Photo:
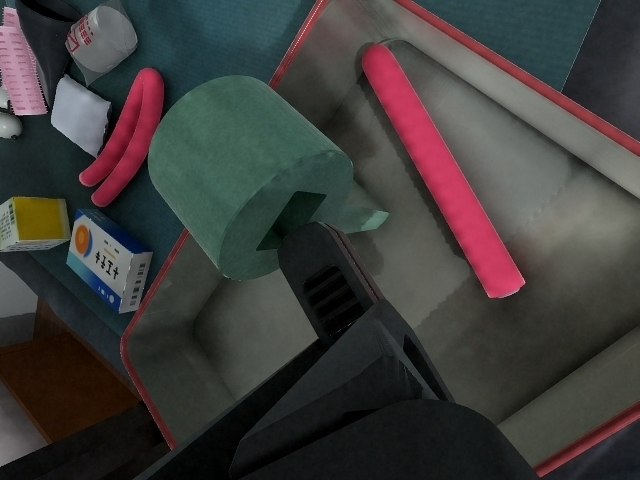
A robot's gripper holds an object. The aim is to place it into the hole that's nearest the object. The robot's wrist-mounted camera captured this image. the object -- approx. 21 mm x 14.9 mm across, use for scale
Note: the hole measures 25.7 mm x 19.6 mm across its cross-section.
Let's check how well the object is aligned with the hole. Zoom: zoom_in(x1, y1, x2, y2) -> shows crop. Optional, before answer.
zoom_in(200, 160, 390, 350)
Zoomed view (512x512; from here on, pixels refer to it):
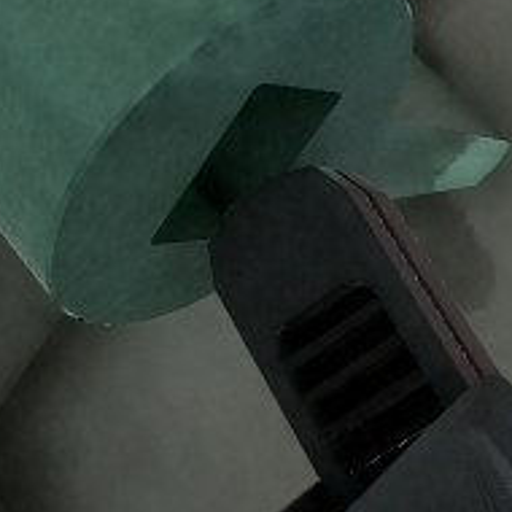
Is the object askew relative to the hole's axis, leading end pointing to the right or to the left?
Right
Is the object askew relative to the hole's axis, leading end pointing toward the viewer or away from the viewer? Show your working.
If it were straight, the object would be seen about 66° from end-on
It's seen about 72° from end-on
Its back end leans 72 - 66 = 6° away from the viewer, so its leading end points toward the viewer
=> Toward
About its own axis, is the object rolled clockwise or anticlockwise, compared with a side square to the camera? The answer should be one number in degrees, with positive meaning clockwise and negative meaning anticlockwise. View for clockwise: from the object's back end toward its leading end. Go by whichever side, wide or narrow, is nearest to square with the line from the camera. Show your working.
Across its leading end, its midline runs from (234, 226) to (318, 161)
Square to the camera, that would run from (226, 223) to (324, 165)
So it's rolled about 22° anticlockwise
=> -22
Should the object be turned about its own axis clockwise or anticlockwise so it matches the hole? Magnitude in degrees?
Anticlockwise, 8 degrees
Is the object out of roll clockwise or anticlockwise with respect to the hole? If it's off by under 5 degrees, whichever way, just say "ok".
Clockwise
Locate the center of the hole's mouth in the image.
(248, 167)
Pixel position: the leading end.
(275, 194)
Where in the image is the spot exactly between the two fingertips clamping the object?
(440, 469)
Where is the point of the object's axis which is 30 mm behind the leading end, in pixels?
(399, 404)
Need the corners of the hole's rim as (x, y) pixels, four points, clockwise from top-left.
(258, 82), (344, 93), (240, 235), (147, 245)
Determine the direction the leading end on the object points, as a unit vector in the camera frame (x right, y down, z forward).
[-0.50, -0.83, 0.27]
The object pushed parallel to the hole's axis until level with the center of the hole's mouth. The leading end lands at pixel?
(250, 167)
